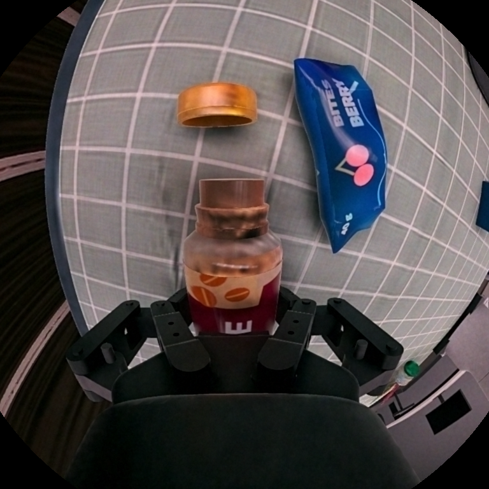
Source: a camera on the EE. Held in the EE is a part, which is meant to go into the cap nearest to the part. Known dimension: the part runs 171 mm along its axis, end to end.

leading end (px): (231, 179)
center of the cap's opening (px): (217, 121)
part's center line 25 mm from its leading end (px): (232, 226)
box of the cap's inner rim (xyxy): [181, 115, 252, 126]
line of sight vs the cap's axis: 80.4°
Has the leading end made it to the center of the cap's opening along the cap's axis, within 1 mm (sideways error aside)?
no
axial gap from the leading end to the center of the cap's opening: 2.93 cm
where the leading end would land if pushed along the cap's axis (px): (231, 121)
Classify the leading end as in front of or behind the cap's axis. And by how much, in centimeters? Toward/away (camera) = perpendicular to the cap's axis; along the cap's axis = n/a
Unclear from this view: probably between 0.20 cm in front and 1.10 cm behind. I'd look again from closer, or from another side.
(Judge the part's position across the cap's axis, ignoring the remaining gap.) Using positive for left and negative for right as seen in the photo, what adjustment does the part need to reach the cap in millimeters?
+6.7 mm
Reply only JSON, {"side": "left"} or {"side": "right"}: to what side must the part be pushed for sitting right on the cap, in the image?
{"side": "left"}
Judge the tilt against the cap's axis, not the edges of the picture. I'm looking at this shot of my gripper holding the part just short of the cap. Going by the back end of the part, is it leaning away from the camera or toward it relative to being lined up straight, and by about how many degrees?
Toward the camera, 5.4°
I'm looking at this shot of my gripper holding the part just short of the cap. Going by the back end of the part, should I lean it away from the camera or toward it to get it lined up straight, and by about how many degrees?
Away from the camera, 5.4°
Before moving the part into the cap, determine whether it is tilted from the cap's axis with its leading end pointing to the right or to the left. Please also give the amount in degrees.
1.1° right
